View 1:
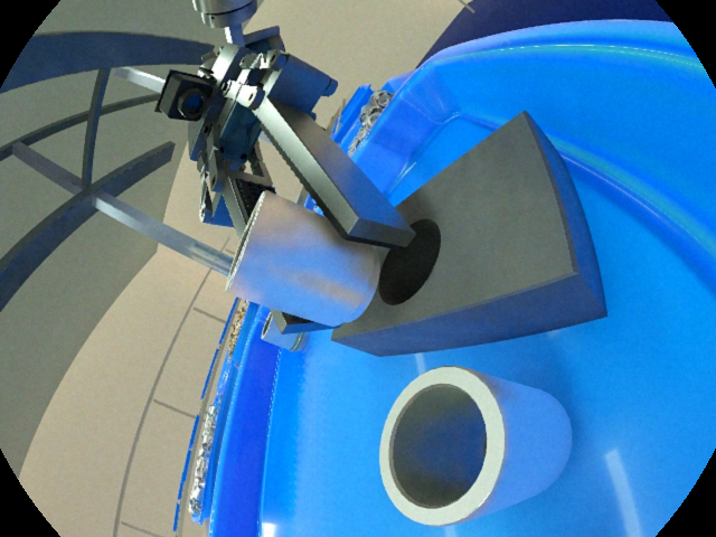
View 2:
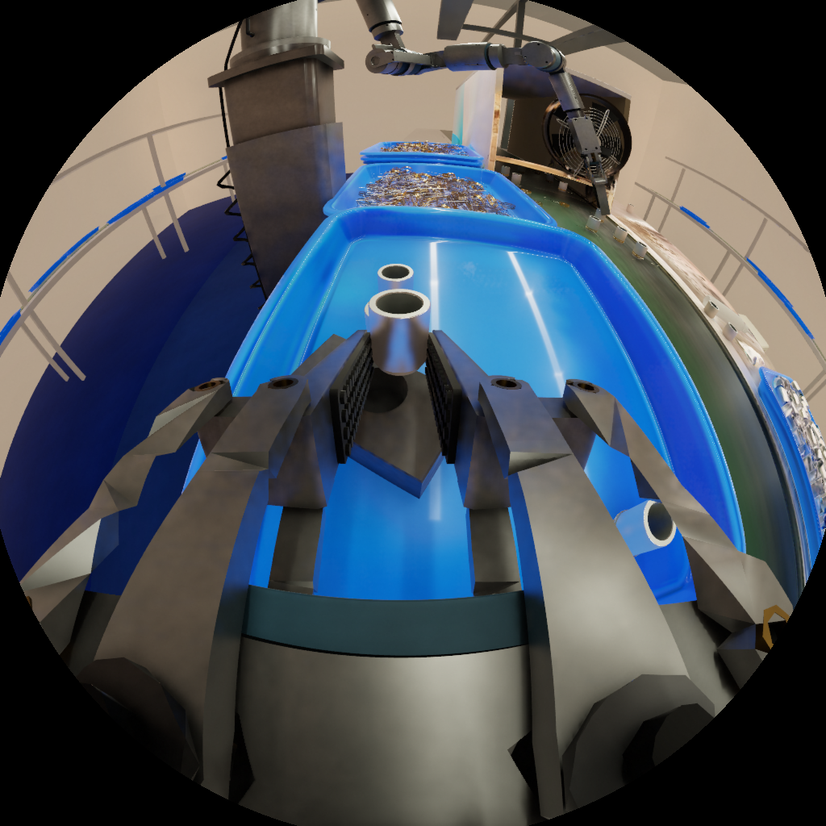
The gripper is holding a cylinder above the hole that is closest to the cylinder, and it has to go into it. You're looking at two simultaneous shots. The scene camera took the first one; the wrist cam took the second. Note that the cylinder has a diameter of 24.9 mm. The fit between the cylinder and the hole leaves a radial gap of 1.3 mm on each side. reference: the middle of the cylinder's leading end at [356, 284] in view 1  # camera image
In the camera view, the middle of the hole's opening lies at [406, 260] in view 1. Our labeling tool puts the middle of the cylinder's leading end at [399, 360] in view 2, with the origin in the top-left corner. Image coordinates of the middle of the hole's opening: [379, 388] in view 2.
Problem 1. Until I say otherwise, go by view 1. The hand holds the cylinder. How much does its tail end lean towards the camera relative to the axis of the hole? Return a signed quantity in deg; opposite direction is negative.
6
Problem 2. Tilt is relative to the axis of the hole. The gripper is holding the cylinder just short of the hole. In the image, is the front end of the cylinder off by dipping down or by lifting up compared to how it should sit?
up
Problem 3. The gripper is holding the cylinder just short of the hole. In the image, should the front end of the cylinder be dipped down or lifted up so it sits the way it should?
down
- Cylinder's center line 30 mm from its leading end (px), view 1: [247, 241]
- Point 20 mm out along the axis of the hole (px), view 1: [347, 228]
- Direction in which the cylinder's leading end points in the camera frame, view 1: [0.82, 0.34, 0.46]
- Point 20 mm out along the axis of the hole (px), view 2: [376, 360]
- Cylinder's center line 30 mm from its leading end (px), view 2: [399, 304]
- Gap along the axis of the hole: 11.7 mm
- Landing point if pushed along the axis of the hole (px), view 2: [399, 376]
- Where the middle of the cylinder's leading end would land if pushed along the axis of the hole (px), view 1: [390, 300]
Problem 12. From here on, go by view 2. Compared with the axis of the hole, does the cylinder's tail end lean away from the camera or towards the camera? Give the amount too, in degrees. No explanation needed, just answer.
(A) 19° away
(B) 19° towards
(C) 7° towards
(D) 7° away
D
